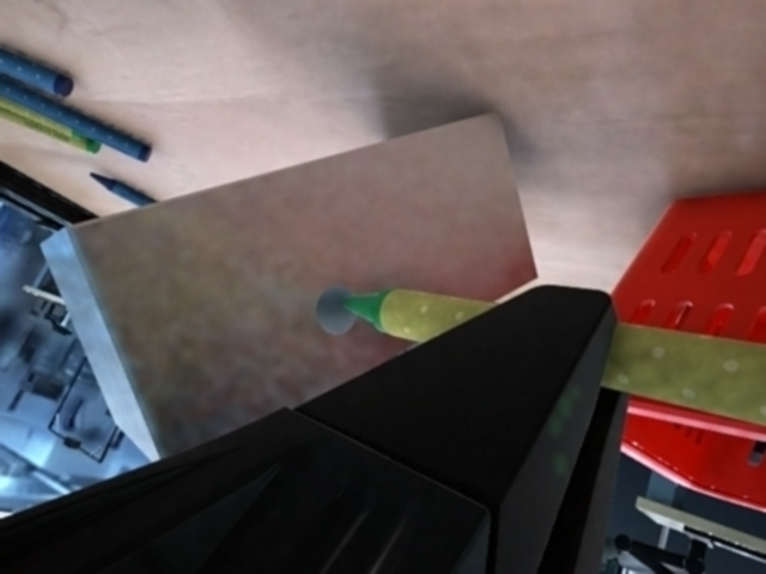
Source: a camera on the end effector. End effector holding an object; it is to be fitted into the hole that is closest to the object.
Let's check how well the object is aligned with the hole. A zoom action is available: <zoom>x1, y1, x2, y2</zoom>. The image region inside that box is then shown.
<zoom>240, 180, 450, 390</zoom>
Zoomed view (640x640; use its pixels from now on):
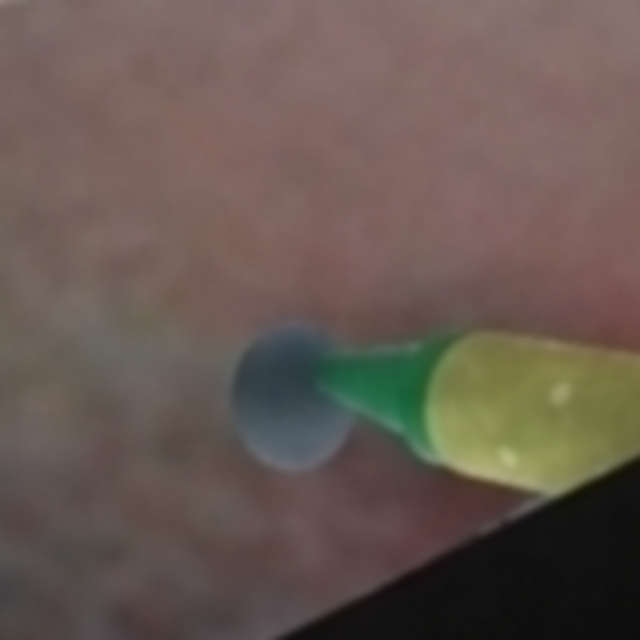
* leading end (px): (323, 371)
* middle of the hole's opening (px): (296, 396)
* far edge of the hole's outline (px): (358, 400)
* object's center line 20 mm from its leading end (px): (556, 418)
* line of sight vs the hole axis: 31°
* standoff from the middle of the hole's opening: 0.003 m
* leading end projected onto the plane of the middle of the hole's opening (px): (298, 370)
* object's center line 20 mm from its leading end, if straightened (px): (524, 382)
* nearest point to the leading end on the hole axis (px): (321, 398)

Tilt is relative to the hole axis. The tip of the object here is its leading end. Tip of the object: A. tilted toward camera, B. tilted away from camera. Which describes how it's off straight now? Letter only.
A

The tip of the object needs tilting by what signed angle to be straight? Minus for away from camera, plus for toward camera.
-7°

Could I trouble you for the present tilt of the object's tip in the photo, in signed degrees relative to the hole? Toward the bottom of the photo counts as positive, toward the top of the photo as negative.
-5°

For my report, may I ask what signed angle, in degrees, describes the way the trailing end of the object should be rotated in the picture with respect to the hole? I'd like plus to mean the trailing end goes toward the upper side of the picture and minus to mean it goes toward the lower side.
+5°

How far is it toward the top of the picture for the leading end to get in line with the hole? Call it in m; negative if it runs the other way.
-0.002

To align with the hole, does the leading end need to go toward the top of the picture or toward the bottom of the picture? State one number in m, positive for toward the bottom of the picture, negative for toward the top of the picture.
+0.002
